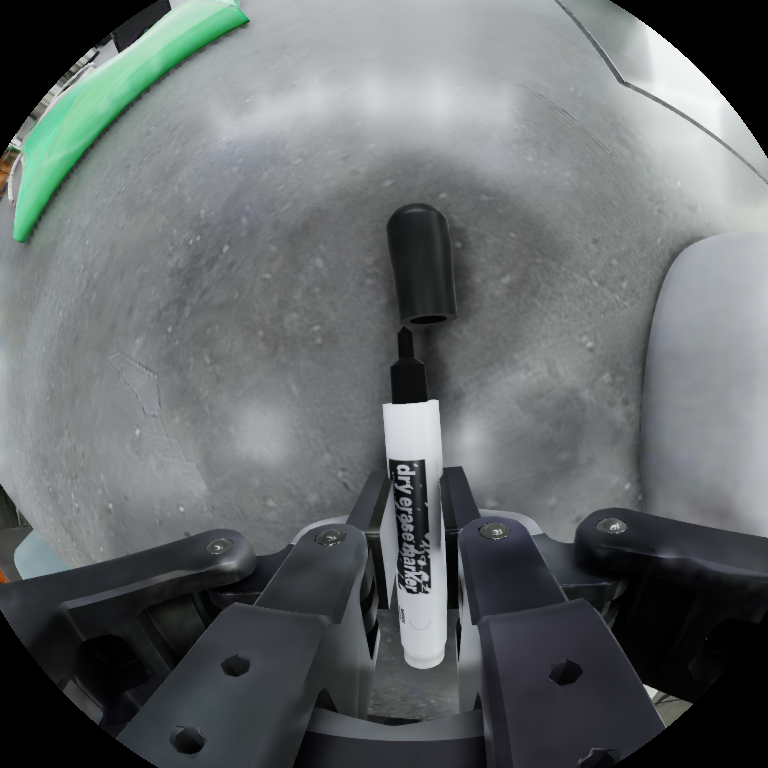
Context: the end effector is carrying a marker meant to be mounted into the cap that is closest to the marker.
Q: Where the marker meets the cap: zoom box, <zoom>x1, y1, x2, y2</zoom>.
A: <zoom>340, 290, 510, 460</zoom>
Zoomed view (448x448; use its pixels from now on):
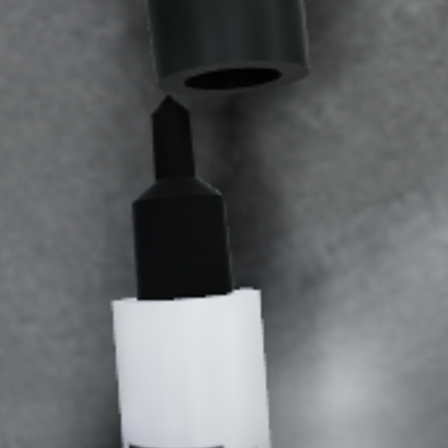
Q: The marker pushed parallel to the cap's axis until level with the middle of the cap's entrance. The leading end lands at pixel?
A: [167, 81]
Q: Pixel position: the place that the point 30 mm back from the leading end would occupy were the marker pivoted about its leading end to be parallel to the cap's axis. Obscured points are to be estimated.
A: [192, 382]
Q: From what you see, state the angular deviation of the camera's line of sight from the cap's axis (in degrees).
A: 78.2°
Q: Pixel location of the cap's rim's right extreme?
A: [282, 75]
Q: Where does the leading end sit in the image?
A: [168, 94]
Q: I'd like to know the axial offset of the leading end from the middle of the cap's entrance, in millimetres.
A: 1 mm
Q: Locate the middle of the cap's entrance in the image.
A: [232, 79]
